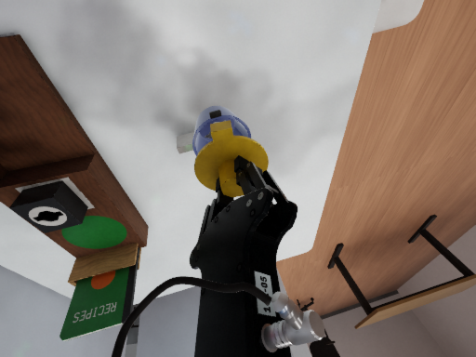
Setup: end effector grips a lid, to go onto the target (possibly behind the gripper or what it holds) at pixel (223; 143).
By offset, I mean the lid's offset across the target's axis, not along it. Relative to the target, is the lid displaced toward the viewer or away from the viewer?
Toward the viewer
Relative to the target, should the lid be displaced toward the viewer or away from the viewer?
Away from the viewer
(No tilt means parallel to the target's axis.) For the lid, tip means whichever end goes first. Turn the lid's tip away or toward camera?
away
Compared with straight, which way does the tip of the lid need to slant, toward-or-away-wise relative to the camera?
Away from the camera
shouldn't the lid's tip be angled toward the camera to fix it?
no
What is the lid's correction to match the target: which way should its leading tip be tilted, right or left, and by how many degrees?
Left, 7 degrees
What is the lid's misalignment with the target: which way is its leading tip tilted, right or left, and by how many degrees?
Right, 7 degrees
